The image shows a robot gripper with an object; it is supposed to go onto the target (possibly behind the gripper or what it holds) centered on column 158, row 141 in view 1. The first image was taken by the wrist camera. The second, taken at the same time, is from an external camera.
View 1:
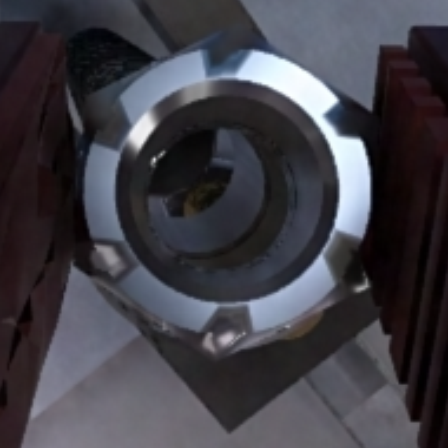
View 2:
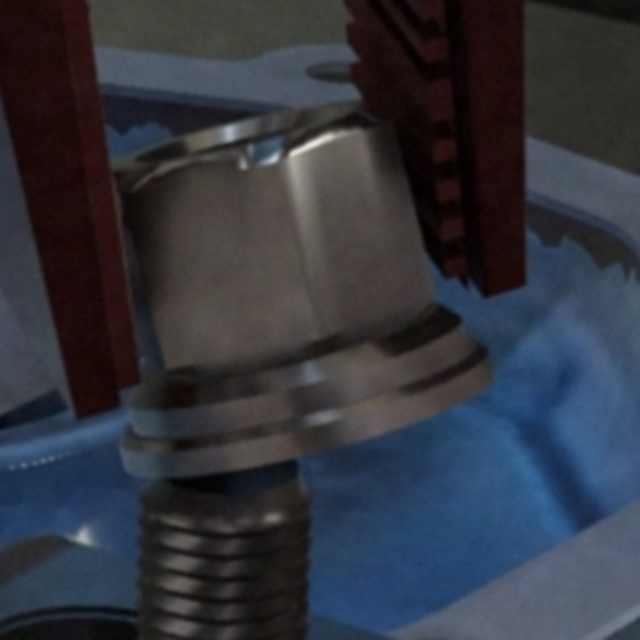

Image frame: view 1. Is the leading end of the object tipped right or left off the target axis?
Right

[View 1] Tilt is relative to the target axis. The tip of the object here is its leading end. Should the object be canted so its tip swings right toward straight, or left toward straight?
Left

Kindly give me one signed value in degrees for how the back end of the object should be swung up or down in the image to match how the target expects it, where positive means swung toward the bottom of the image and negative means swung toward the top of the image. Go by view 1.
+17°

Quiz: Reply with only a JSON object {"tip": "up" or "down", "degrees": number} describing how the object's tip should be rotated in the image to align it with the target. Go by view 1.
{"tip": "up", "degrees": 17}

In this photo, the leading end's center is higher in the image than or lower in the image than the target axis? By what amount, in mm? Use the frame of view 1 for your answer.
Lower, 5.4 mm

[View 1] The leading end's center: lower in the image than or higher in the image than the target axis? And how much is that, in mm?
Lower, 5.4 mm
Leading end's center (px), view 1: [218, 198]
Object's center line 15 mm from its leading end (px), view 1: [222, 194]
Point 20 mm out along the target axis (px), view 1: [193, 184]
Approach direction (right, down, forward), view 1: [-0.19, -0.26, 0.95]
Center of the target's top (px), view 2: [225, 466]
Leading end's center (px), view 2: [310, 421]
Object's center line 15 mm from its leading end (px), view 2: [266, 250]
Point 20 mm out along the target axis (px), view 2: [230, 245]
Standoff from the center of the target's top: 5.6 mm
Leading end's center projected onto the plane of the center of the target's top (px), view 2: [308, 482]
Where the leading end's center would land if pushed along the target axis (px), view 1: [207, 186]

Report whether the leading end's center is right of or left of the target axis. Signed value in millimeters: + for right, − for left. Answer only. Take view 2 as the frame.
7.0

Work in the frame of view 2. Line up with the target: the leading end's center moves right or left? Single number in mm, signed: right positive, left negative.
-7.0

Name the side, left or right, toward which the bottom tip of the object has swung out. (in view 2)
right

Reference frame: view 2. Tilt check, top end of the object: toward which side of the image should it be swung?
Right

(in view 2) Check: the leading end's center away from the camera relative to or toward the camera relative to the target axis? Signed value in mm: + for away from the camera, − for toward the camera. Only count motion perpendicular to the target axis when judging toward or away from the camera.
-3.2

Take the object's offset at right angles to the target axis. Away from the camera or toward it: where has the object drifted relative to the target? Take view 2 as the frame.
Toward it
